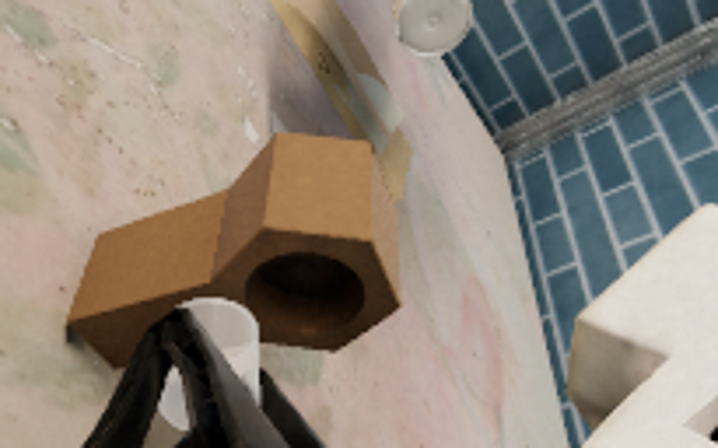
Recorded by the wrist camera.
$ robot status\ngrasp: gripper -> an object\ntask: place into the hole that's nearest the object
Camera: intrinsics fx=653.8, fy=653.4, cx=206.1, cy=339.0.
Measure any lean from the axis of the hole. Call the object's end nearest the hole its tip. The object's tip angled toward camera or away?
away
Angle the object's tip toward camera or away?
toward
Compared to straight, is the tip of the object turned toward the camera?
No
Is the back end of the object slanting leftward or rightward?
It slants rightward.
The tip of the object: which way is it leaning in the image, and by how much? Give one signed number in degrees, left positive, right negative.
7°
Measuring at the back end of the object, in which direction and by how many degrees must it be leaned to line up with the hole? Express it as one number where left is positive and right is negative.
+7°
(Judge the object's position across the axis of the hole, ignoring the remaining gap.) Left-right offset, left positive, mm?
23.2 mm
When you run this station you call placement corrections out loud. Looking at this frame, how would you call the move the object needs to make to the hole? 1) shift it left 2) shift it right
2
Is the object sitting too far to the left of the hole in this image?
Yes
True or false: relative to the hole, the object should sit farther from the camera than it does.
False
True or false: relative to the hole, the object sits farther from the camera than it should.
True
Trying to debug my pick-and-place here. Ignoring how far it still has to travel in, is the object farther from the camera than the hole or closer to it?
Farther
